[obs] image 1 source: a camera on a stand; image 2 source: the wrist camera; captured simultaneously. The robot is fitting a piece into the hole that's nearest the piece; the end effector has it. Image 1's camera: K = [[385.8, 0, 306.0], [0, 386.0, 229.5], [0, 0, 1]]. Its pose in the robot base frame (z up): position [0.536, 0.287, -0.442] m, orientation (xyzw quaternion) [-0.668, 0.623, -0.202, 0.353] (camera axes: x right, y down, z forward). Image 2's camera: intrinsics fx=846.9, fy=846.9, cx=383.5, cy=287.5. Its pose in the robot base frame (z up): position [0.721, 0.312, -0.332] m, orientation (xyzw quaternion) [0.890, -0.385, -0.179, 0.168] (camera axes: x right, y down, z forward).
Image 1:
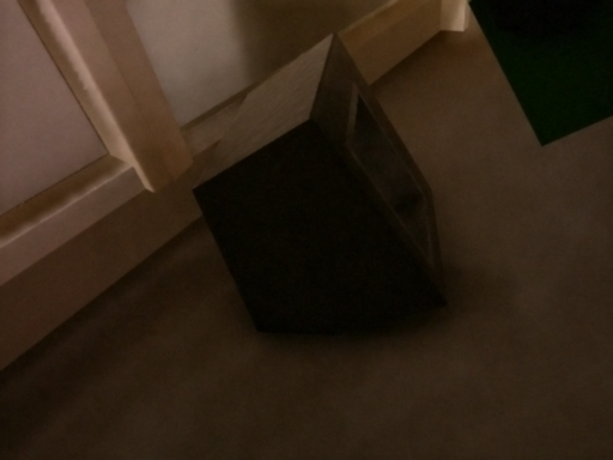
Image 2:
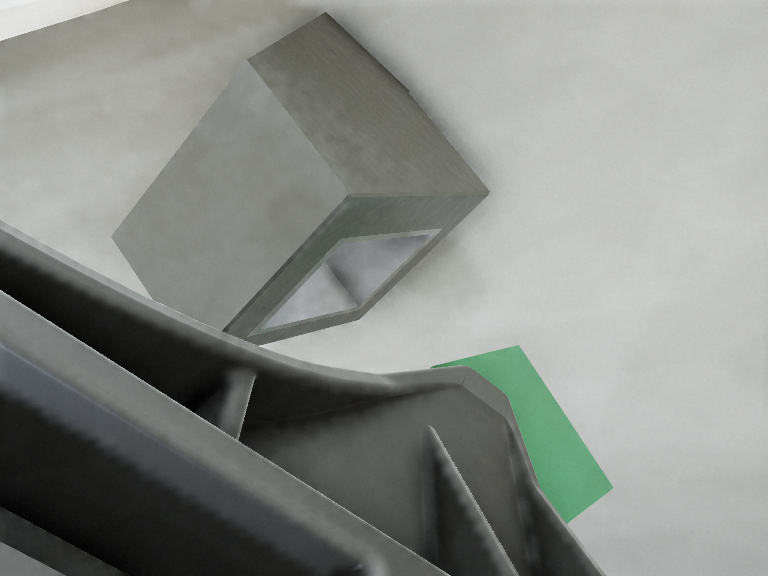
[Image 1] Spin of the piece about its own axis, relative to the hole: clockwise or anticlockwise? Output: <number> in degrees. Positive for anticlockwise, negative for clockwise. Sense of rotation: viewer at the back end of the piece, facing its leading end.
0.4

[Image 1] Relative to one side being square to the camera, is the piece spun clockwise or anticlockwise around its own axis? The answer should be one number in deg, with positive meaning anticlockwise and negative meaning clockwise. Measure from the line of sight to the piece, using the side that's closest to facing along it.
25.2

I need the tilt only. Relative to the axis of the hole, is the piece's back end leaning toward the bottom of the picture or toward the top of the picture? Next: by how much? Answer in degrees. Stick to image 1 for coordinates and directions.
2.4° up

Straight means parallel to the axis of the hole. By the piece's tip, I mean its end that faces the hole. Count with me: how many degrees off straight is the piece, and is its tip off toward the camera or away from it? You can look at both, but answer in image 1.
5.0 degrees, away from the camera.

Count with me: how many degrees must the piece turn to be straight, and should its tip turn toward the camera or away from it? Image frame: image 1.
5.0 degrees, toward the camera.
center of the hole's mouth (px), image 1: (394, 176)
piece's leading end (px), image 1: (499, 57)
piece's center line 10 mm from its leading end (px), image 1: (545, 30)
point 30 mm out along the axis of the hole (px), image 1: (506, 126)
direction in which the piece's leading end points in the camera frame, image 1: [-0.74, 0.35, 0.57]
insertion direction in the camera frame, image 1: [-0.80, 0.34, 0.49]
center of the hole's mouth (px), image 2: (351, 279)
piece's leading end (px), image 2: (434, 388)
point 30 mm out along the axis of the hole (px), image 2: (427, 380)
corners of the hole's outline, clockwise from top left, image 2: (342, 243), (432, 233), (358, 306), (259, 329)
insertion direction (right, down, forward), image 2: [-0.58, -0.77, 0.24]
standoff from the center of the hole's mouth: 34.2 mm
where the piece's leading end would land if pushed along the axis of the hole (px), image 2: (341, 262)
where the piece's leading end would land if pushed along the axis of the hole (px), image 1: (371, 126)
